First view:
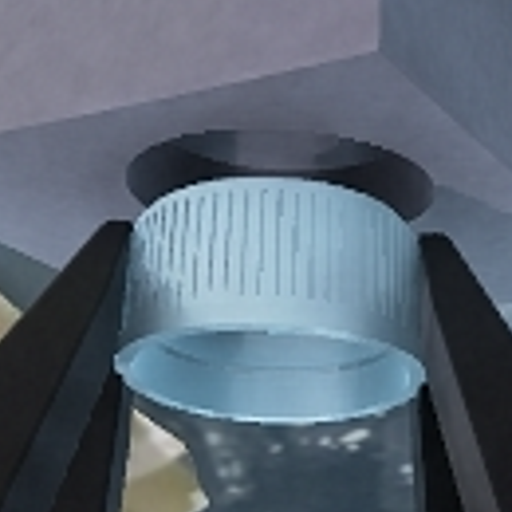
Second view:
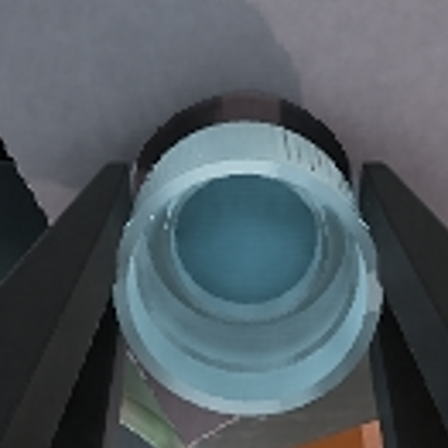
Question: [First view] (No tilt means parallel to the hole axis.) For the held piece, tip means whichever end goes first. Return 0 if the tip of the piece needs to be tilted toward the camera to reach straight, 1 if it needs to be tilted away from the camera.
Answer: 0
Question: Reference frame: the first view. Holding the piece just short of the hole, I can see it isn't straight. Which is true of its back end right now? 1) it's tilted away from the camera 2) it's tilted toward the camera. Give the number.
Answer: 2
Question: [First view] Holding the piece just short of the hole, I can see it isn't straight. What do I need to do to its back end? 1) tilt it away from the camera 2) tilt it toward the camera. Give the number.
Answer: 1
